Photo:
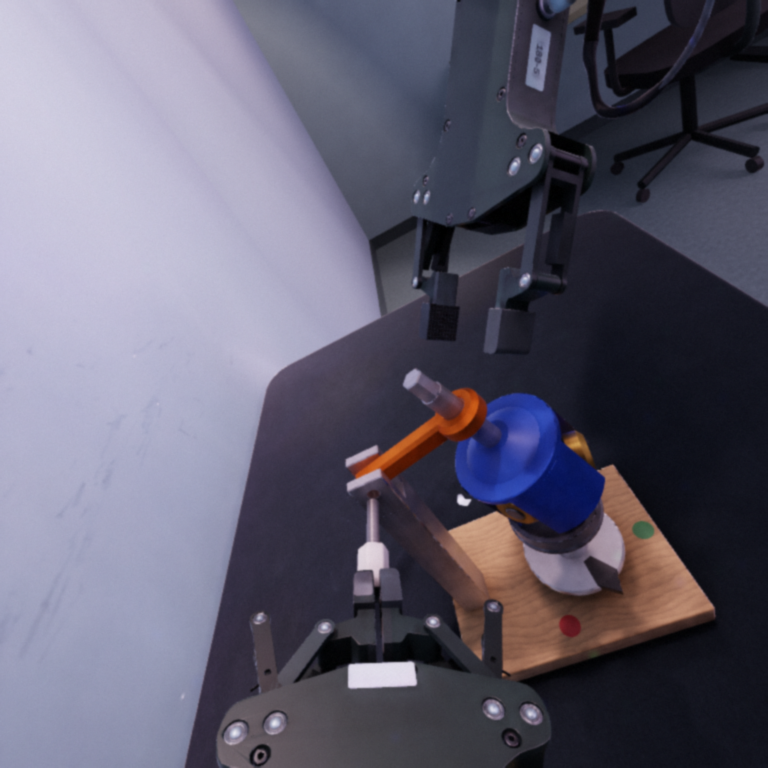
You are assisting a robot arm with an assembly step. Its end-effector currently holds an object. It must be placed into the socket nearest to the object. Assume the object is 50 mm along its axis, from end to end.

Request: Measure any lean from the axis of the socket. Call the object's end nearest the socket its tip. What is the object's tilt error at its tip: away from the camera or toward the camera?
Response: The tip is off by 2° away from the camera.
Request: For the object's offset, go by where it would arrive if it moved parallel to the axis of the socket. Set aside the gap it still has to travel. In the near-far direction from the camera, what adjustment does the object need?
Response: Move it nearer the camera.
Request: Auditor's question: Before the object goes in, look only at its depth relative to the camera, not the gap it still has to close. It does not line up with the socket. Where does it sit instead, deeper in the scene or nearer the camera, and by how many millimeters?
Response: Deeper in the scene, 3.7 mm
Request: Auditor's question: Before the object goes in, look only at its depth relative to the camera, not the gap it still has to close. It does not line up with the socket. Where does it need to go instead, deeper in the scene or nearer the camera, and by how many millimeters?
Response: Nearer the camera, 3.7 mm
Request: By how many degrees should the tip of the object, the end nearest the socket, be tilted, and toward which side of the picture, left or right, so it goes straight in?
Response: 4° to the left
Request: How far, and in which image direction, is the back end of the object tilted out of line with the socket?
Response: 4° to the left
